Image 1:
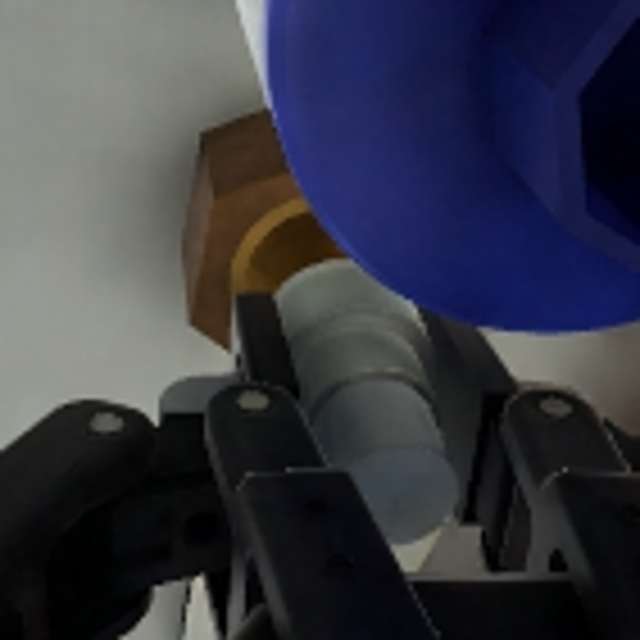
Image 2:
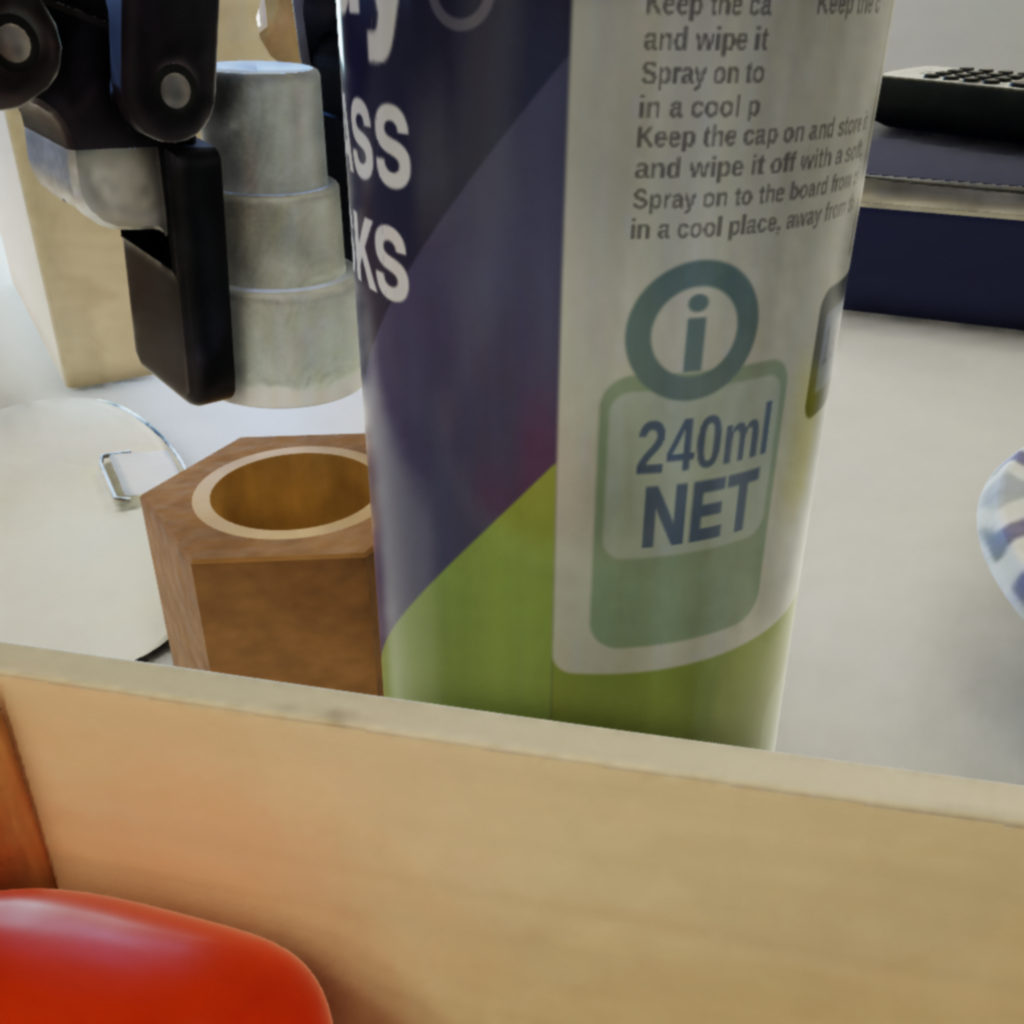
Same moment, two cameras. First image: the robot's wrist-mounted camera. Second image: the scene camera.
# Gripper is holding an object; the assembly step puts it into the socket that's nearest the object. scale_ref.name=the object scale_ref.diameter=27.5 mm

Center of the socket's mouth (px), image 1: x=320, y=280
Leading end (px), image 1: x=337, y=331
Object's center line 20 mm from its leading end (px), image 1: x=357, y=390
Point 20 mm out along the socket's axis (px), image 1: x=338, y=331
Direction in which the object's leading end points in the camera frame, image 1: [-0.07, -0.45, 0.89]
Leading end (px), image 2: x=285, y=376
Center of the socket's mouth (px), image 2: x=295, y=488
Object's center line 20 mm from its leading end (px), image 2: x=276, y=255
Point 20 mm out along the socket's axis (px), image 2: x=283, y=380
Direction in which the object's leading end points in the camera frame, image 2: [-0.04, 0.87, 0.49]
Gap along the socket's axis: 20.8 mm
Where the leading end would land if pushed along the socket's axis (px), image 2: x=298, y=489
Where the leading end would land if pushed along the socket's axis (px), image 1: x=318, y=278

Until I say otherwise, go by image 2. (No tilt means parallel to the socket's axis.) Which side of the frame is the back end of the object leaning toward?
Right

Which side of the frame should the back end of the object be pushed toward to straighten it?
Left

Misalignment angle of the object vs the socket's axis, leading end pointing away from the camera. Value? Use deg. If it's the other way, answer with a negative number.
1

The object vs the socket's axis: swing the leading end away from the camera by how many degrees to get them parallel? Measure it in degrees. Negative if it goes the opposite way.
-1
